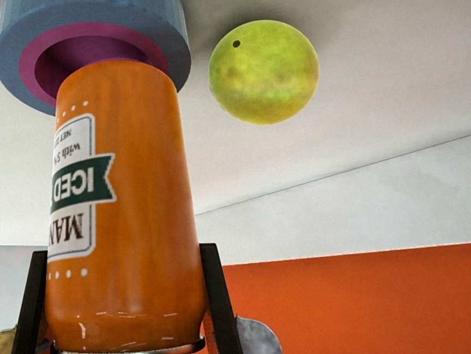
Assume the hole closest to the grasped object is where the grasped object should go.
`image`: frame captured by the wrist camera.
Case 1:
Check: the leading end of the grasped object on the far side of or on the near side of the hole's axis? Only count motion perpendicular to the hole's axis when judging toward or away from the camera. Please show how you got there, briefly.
Leading end at (116, 90), hole at (95, 78)
Gap along the axis ≈ 10.6 mm
Pushed straight in, it lands at (116, 72)
Its miss has a component of 5.3 px to the near side
Scale that way ≈ 1.21 px/mm
Offset = 5.3 / 1.21 = 4.4 mm
=> near side

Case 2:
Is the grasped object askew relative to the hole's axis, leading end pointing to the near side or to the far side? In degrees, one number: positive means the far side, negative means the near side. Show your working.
Leading end at (116, 90)
50 mm back along its center line: (121, 190)
If it were straight, that would be at (120, 190)
The difference has a component of 0.5 px to the near side
At about 0.66 px/mm, that's 0.5 / 0.66 = 0.8 mm
Its tail end leans asin(0.8 / 50) = 1° that way, so its leading end points to the far side
=> 1
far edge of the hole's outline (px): (97, 108)
